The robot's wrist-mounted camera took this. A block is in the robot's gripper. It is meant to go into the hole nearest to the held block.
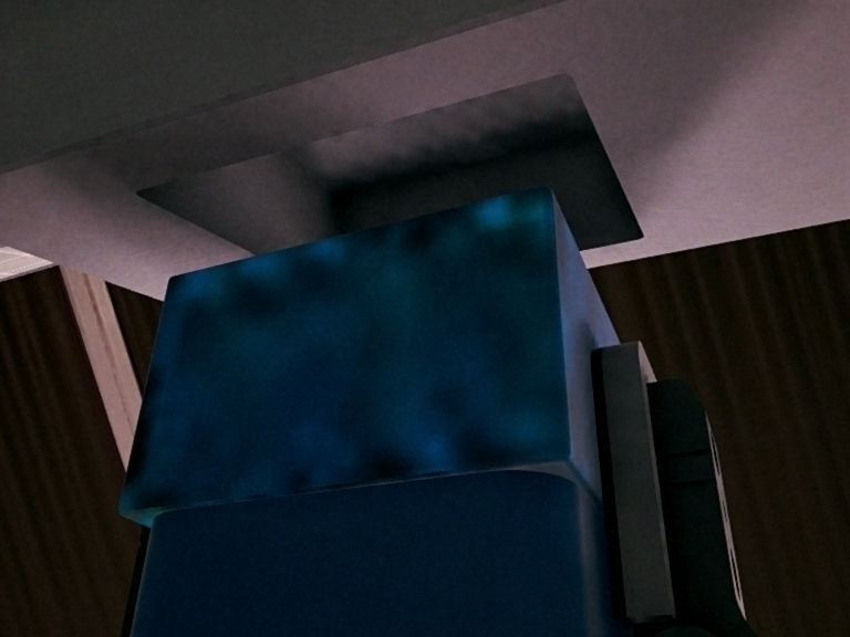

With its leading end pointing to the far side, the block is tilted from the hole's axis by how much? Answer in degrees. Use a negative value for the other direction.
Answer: +15.7
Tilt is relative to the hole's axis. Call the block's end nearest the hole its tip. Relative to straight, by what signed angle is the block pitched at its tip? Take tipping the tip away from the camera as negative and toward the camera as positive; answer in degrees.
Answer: -15.7°
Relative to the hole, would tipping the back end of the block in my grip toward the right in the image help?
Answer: Yes
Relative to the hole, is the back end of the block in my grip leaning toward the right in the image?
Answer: No
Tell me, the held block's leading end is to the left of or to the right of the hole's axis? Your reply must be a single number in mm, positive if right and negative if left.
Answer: -1
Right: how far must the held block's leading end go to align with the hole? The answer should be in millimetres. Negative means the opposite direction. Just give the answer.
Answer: +1
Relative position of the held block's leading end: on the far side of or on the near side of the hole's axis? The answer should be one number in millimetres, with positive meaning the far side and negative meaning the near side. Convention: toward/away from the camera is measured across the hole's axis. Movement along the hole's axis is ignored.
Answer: +14
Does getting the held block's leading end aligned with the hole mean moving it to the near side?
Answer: Yes
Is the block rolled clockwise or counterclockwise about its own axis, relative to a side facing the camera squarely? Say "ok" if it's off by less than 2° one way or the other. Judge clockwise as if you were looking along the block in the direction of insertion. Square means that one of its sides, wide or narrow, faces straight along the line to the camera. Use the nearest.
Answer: Counterclockwise
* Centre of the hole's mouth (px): (421, 218)
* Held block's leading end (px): (424, 333)
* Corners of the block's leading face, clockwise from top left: (164, 276), (549, 182), (637, 380), (348, 425)
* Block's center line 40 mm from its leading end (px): (417, 563)
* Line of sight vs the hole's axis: 67.8°
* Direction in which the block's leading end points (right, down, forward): [0.02, -0.86, 0.51]
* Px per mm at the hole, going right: 6.1
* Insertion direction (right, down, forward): [-0.07, -0.96, 0.26]
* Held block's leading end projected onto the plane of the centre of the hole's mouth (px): (417, 247)
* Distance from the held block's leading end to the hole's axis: 14 mm
